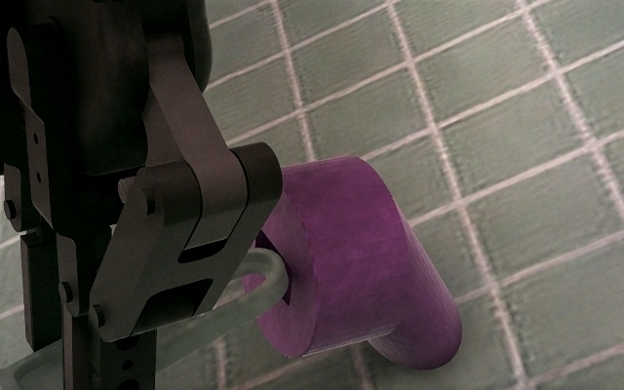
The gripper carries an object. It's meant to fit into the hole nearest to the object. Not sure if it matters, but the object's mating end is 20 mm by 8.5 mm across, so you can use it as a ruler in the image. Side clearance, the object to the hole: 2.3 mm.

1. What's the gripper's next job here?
Tilt the object's tail end 15.5° toward the top of the picture and 5.9° nearer to the camera, pivoting on its leading end. Move the object 10 mm further from the camera. Then guide it straight in.
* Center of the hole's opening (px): (272,265)
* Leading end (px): (282,263)
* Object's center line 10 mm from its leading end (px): (252,280)
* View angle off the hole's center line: 67.2°
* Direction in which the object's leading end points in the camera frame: [0.83, -0.44, 0.34]
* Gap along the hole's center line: 1 mm
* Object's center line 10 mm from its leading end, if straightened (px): (249,270)
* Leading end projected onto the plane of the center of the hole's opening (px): (286,262)
